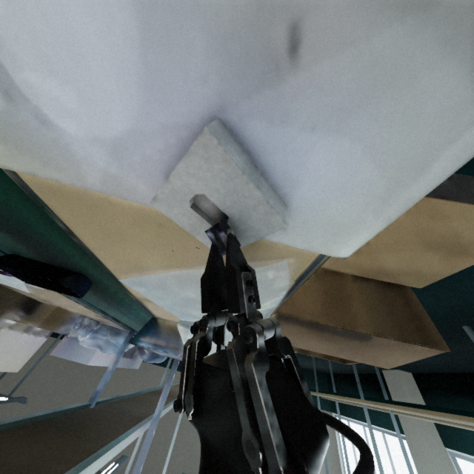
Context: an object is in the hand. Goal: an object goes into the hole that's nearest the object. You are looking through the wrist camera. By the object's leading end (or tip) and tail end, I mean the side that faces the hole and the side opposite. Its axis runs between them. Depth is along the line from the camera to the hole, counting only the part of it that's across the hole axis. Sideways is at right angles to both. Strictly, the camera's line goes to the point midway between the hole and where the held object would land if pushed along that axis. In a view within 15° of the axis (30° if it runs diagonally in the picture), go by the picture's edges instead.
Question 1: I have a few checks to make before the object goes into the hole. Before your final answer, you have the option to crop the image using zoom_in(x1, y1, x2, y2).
zoom_in(160, 130, 290, 260)
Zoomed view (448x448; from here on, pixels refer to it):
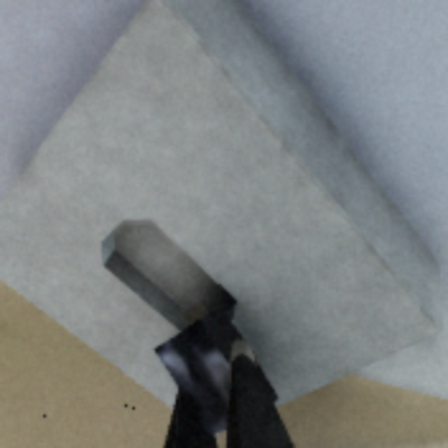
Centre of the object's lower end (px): (233, 359)
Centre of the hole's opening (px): (169, 283)
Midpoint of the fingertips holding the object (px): (214, 354)
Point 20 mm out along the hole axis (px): (140, 337)
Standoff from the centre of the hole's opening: 6 mm
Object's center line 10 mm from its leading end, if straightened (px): (224, 388)
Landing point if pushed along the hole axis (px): (239, 343)
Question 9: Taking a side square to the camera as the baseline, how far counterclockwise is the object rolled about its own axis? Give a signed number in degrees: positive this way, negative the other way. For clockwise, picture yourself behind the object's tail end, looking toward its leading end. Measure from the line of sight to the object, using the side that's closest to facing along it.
-7
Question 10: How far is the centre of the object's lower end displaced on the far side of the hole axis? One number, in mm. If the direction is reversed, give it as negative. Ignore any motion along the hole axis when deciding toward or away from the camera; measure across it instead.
+10
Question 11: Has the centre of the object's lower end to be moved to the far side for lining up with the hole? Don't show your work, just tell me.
No
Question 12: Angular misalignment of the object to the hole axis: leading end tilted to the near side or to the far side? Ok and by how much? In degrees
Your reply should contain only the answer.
7 deg to the far side
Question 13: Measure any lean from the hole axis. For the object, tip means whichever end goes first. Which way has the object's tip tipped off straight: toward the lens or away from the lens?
Away from the lens, by 7°.
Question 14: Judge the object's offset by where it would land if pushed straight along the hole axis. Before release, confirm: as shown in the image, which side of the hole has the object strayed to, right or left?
Right
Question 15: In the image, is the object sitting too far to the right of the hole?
Yes
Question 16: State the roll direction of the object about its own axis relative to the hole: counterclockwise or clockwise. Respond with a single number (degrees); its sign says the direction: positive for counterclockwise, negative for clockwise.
0
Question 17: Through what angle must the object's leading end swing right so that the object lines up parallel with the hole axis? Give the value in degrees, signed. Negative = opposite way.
-24
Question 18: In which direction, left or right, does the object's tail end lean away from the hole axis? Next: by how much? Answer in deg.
24 deg left
